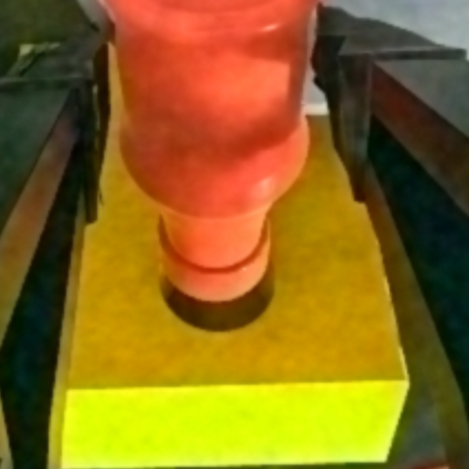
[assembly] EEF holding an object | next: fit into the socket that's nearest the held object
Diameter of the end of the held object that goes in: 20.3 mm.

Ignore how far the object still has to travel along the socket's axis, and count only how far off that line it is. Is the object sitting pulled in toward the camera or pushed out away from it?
Pulled in toward the camera, 1.9 mm.
